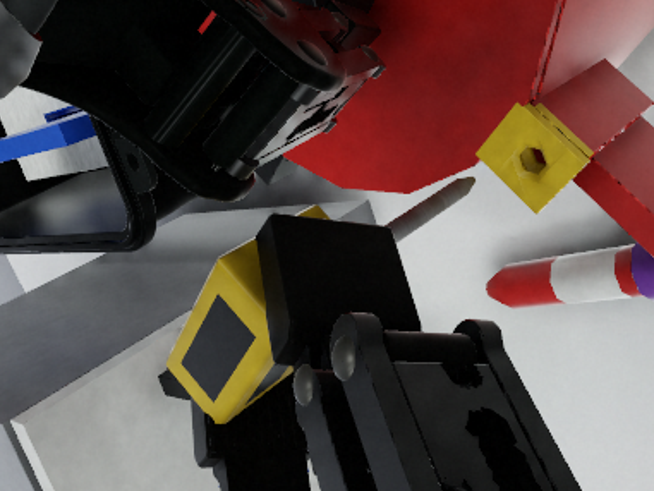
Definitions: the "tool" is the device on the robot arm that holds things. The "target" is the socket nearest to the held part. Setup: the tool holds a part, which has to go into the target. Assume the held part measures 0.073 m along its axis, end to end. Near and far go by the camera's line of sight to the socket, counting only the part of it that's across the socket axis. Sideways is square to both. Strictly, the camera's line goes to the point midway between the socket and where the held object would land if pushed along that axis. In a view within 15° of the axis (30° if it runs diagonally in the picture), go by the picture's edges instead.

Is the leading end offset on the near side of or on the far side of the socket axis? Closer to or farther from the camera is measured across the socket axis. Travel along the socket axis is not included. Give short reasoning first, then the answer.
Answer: Leading end at (473, 179), socket at (529, 162)
Gap along the axis ≈ 14.3 mm
Pushed straight in, it lands at (505, 157)
Its miss has a component of 16.4 px to the far side
Scale that way ≈ 3.79 px/mm
Offset = 16.4 / 3.79 = 4.3 mm
=> Far side

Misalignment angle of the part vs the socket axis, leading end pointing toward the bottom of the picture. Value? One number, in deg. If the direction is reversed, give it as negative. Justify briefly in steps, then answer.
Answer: Leading end at (473, 179)
50 mm back along its center line: (320, 281)
If it were straight, that would be at (319, 285)
The difference has a component of 2.8 px toward the top of the picture
At about 6.08 px/mm, that's 2.8 / 6.08 = 0.5 mm
Its tail end leans asin(0.5 / 50) = 1° that way, so its leading end points toward the bottom of the picture
=> +1

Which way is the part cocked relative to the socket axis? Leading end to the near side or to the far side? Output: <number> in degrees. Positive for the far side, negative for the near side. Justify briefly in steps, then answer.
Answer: If it were straight, the part would be seen about 38° from end-on
It's seen about 37° from end-on
Its tail end leans 38 - 37 = 1° to the near side, so its leading end points to the far side
=> +1
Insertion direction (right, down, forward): [0.61, -0.38, 0.69]
